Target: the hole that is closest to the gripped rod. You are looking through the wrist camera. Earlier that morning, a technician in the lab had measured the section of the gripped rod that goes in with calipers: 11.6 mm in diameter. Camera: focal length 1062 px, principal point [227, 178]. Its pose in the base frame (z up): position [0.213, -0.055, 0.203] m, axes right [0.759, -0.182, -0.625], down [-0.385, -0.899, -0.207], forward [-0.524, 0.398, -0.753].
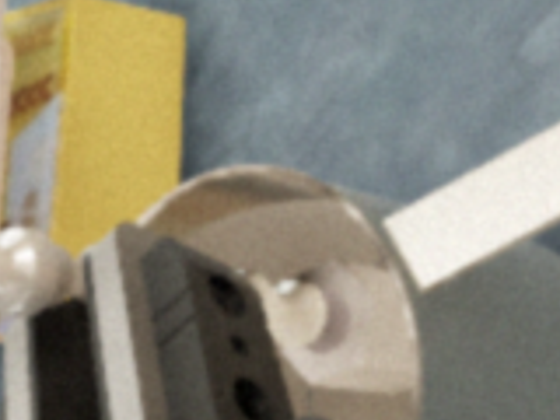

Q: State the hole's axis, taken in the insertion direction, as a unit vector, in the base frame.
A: [0.00, 0.00, -1.00]
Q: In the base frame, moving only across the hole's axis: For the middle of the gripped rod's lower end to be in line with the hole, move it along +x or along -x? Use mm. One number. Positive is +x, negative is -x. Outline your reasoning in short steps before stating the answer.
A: Move down in the image ≈ 0.6 mm, along [-0.46, -0.89, 0.00]
Move farther from the camera ≈ 4.1 mm, along [-0.89, 0.46, 0.00]
x: 0.6 × -0.46 + 4.1 × -0.89 = -3.9 mm
=> -3.9
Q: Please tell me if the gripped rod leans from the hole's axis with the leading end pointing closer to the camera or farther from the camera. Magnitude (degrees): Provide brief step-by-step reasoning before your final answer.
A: If it were straight, the gripped rod would be seen about 35° from end-on
It's seen about 34° from end-on
Its back end leans 35 - 34 = 1° closer to the camera, so its leading end points farther from the camera
=> farther, 1°
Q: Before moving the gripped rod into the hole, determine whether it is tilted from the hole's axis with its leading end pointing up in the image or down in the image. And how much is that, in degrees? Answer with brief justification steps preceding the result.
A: Leading end at [301, 313]
50 mm back along its center line: [106, 284]
If it were straight, that would be at [100, 274]
The difference has a component of 8.4 px down in the image
At about 7.09 px/mm, that's 8.4 / 7.09 = 1.2 mm
Its back end leans asin(1.2 / 50) = 1° that way, so its leading end points up in the image
=> up, 1°
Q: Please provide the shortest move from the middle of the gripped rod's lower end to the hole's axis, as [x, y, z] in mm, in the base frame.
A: [-3.9, 1.3, 0.0]
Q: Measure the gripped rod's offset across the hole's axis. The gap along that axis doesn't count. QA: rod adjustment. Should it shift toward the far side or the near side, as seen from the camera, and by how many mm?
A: Far side, 4.1 mm
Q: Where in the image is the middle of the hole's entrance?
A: [322, 320]
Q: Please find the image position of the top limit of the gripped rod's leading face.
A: [306, 281]
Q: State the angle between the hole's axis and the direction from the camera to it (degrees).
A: 34°
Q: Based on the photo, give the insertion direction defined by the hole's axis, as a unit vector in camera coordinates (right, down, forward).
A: [0.62, 0.21, 0.75]
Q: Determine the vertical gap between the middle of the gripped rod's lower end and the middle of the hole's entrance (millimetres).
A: 12.9 mm
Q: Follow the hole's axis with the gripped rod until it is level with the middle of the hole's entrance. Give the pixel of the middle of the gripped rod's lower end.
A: [340, 321]
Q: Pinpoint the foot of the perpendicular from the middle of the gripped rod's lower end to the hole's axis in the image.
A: [282, 313]
